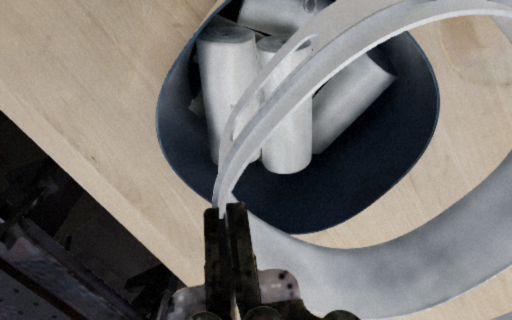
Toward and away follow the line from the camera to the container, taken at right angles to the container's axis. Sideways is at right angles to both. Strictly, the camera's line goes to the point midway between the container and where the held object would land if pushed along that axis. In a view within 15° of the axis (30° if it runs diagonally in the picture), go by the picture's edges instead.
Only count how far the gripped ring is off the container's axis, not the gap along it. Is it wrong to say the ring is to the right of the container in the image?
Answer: No
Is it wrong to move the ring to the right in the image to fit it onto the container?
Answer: Yes
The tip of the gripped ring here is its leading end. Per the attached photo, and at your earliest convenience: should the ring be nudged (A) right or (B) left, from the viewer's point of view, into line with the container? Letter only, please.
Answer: B
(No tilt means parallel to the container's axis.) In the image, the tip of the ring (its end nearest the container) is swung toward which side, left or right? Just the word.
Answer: left
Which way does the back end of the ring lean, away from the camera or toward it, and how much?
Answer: Away from the camera, 8.9 degrees.
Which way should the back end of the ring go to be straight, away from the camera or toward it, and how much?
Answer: Toward the camera, 8.9 degrees.
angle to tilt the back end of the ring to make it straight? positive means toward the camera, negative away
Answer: +8.9°
